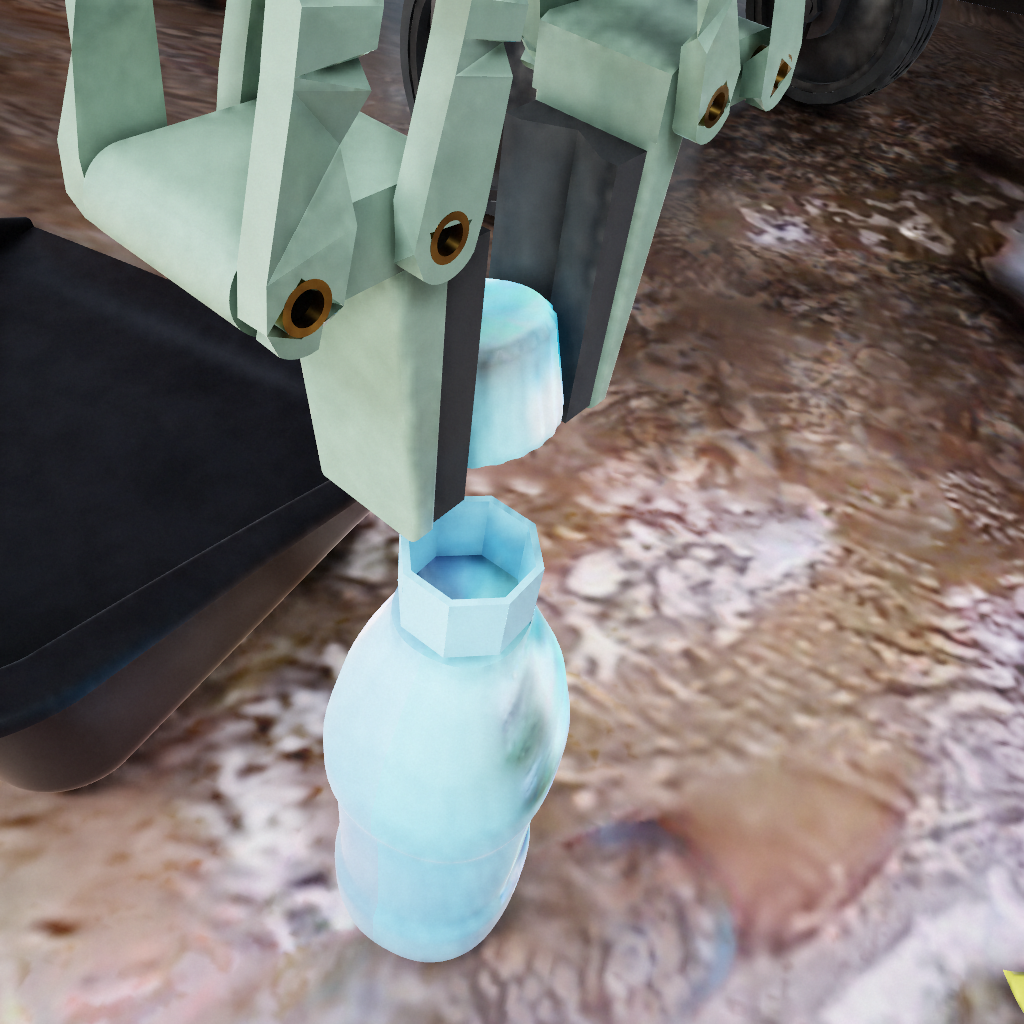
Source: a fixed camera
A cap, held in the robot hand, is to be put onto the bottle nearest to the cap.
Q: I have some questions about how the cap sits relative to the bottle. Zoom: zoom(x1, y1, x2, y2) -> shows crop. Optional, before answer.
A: zoom(290, 300, 650, 660)
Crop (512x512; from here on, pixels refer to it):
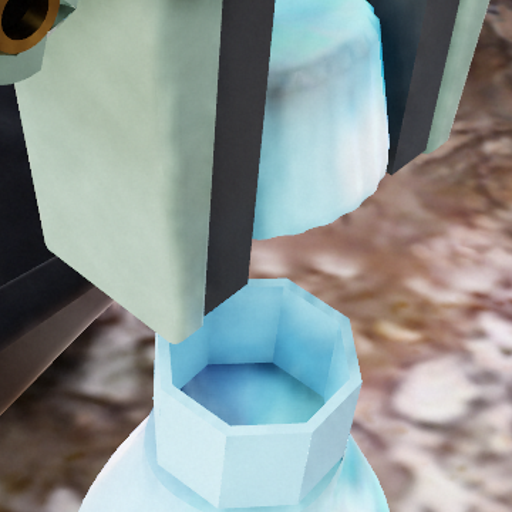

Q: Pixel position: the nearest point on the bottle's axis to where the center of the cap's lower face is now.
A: [270, 269]

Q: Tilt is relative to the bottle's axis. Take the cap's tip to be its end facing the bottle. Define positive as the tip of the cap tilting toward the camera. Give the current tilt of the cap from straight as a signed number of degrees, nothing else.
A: 9.0

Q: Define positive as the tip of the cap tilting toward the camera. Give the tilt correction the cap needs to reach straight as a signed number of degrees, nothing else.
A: -9.0

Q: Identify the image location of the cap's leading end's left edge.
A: [136, 171]

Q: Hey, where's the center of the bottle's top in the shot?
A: [258, 352]

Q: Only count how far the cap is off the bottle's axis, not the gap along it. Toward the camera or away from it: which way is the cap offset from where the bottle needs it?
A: Away

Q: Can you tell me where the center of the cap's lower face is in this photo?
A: [261, 166]

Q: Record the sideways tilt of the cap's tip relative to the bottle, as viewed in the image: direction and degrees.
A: Right, 11.8°

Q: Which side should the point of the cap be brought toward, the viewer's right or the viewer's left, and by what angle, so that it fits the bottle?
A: The viewer's left, 11.8°

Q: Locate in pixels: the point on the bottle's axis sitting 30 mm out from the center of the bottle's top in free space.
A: [283, 175]

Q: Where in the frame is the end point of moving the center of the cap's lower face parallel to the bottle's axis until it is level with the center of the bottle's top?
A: [251, 250]

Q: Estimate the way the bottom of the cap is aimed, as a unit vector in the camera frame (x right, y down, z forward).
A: [0.07, 0.78, 0.63]
